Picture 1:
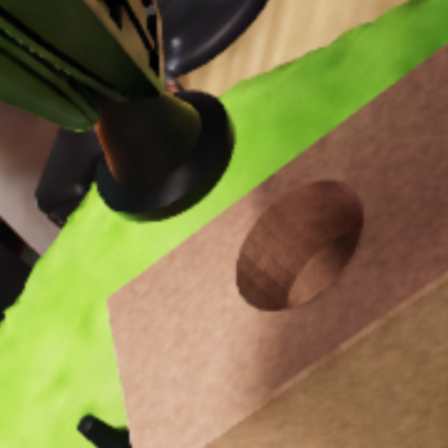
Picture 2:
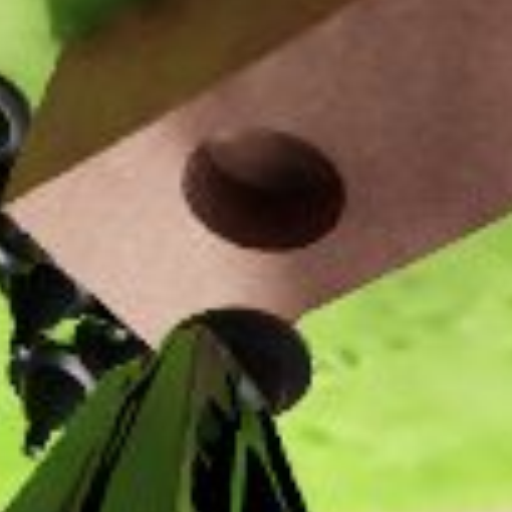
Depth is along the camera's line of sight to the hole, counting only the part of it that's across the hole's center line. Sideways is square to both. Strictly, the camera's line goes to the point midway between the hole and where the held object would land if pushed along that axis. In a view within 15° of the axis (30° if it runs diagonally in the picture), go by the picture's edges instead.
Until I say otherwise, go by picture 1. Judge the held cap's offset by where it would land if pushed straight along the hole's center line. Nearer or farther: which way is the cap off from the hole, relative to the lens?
Nearer
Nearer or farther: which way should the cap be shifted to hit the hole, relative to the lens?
Farther
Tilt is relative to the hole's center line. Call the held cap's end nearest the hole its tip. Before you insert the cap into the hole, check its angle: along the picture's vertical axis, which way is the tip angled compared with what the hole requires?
Down
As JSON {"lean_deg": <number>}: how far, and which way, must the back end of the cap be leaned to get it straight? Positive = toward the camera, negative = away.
{"lean_deg": -7}
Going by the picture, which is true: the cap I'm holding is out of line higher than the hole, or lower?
lower
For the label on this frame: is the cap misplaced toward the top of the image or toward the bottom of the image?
Bottom
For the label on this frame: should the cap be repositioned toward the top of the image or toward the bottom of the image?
Top
